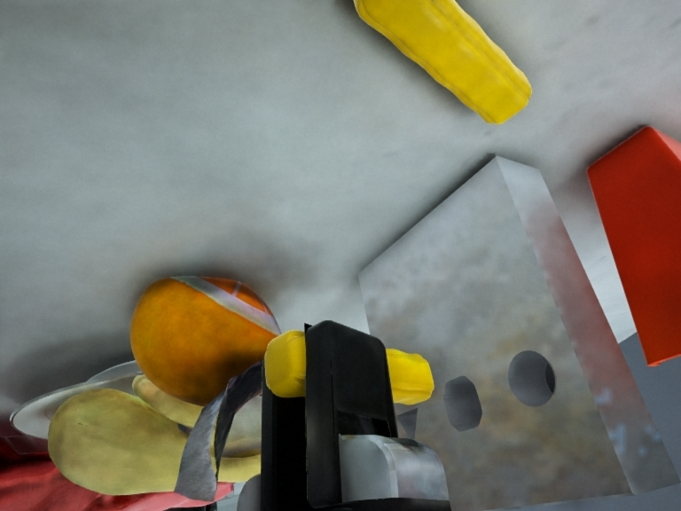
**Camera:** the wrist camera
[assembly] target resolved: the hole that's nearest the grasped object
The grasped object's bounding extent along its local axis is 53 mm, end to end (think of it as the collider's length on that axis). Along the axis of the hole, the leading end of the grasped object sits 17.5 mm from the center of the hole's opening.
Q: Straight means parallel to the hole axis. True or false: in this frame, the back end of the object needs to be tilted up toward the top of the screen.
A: False
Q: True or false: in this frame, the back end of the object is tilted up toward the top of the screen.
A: True
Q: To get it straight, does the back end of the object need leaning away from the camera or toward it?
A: Away from the camera
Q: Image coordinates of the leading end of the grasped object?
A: (417, 379)
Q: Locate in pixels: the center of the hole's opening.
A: (461, 403)
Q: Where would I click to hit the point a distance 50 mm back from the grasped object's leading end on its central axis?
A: (288, 362)
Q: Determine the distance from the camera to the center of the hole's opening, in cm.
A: 15.8 cm
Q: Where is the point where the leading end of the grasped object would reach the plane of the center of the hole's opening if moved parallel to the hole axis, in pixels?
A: (460, 378)
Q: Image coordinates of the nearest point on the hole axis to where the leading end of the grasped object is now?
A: (418, 406)
